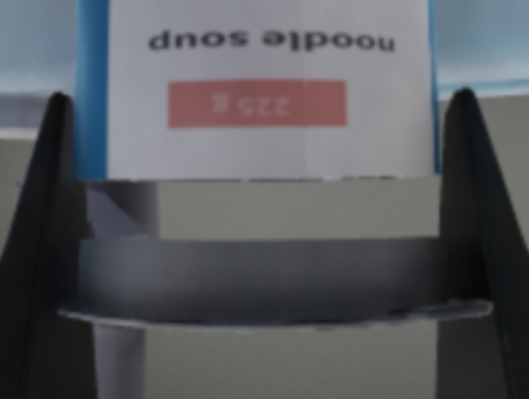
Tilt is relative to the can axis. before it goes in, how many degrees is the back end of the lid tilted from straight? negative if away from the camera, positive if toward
+5°
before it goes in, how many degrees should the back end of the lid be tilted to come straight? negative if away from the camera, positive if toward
-5°
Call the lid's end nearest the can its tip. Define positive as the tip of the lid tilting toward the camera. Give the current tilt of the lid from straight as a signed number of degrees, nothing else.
-5
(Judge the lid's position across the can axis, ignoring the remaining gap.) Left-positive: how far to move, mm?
1 mm
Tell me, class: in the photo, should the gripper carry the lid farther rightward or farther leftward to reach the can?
It should carry it farther leftward.
